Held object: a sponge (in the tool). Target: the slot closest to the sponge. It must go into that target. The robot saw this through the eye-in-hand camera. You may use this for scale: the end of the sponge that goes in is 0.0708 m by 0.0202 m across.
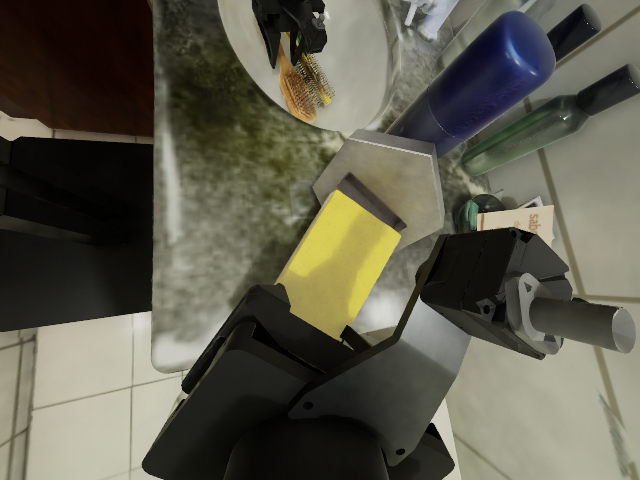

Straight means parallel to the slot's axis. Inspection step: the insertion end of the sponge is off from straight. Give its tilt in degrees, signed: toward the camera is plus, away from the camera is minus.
35°
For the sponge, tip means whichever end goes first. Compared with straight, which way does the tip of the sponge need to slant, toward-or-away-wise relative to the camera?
Away from the camera
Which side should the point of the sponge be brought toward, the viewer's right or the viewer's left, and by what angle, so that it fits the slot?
The viewer's left, 2°
